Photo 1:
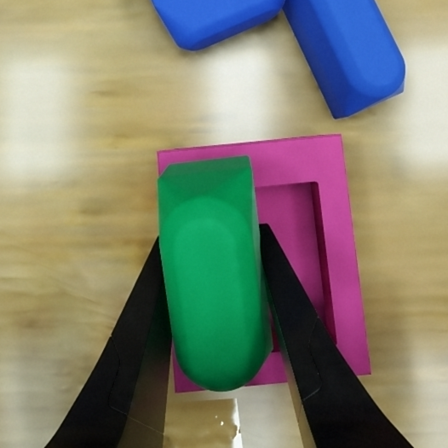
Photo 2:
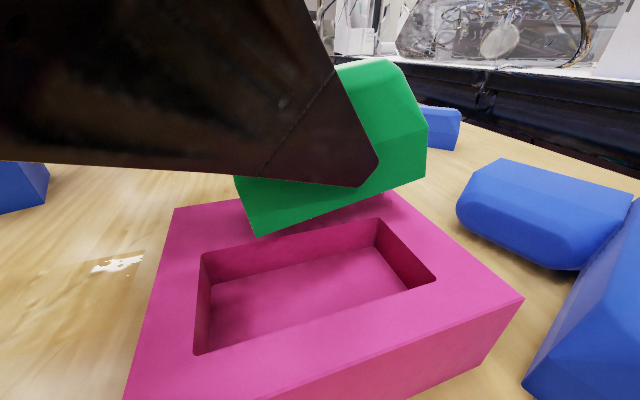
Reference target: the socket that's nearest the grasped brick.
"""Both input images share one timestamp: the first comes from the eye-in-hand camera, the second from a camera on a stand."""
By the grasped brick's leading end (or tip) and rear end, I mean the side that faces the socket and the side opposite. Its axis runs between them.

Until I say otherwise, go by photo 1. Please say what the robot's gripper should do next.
Tilt the grasped brick's rear end 4 degrees right and 10 degrees toward the camera, pivoting on its leading end. Move the grasped brick 24.2 mm right and 19.7 mm away from the camera. Then slide it straight in.

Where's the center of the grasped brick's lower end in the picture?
(218, 240)

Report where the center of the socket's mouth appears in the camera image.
(286, 265)

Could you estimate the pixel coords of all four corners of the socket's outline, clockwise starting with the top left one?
(238, 188), (318, 180), (337, 346), (254, 354)

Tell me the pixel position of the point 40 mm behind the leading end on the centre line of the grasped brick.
(211, 305)

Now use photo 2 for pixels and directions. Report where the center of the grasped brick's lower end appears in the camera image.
(330, 186)

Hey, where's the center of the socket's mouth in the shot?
(313, 266)

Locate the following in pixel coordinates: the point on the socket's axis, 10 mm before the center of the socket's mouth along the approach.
(313, 241)

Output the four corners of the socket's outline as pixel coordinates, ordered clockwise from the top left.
(200, 253), (378, 216), (438, 280), (191, 358)

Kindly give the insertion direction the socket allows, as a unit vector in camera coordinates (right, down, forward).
[-0.01, 0.85, 0.52]

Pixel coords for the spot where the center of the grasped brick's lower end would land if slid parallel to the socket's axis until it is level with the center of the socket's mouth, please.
(329, 211)

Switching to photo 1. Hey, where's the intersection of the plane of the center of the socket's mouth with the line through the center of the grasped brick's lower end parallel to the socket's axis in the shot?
(219, 232)
